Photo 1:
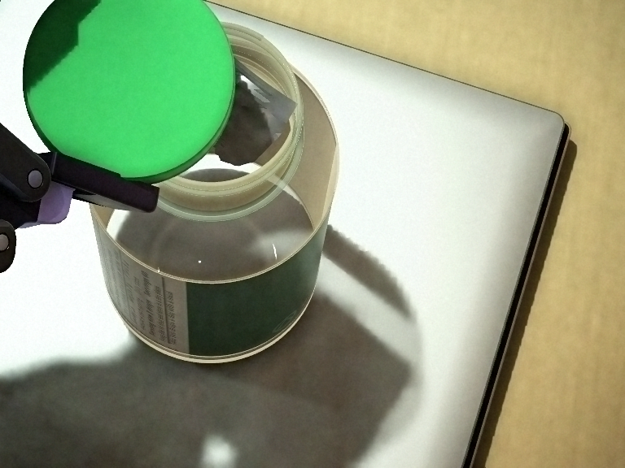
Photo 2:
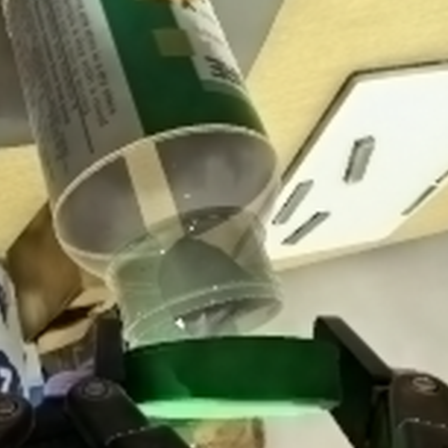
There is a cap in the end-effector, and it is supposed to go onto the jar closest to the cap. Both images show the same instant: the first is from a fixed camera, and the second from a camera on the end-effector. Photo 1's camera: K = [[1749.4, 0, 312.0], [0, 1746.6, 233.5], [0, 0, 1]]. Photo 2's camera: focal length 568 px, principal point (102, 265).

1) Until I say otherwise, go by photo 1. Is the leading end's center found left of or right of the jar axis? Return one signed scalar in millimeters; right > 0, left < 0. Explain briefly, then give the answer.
Leading end at (129, 81), jar at (211, 102)
Gap along the axis ≈ 14.7 mm
Pushed straight on, it lands at (131, 101)
Its miss has a component of 79.2 px left
Scale that way ≈ 3.47 px/mm
Offset = 79.2 / 3.47 = 22.8 mm
=> -22.8
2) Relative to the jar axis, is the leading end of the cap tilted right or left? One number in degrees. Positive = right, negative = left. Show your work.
Leading end at (129, 81)
10 mm back along its center line: (129, 76)
If it were straight, that would be at (128, 67)
The difference has a component of 1.2 px right
At about 3.65 px/mm, that's 1.2 / 3.65 = 0.3 mm
Its back end leans asin(0.3 / 10) = 2° that way, so its leading end points left
=> -2
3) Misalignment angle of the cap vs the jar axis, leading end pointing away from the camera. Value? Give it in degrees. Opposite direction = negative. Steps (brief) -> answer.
If it were straight, the cap would be seen about 23° from end-on
It's seen about 9° from end-on
Its back end leans 23 - 9 = 14° towards the camera, so its leading end points away from the camera
=> 14
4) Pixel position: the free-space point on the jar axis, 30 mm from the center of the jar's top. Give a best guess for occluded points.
(211, 61)
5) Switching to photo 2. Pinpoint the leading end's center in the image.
(223, 358)
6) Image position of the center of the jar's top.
(207, 329)
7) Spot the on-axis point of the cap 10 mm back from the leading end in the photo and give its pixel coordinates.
(225, 395)
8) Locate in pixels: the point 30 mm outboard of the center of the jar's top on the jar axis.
(238, 422)
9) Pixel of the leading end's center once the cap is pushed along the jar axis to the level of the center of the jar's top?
(206, 308)
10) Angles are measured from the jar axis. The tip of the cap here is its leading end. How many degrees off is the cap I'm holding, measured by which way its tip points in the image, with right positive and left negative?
14°
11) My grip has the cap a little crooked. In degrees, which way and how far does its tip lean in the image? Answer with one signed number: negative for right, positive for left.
-14°
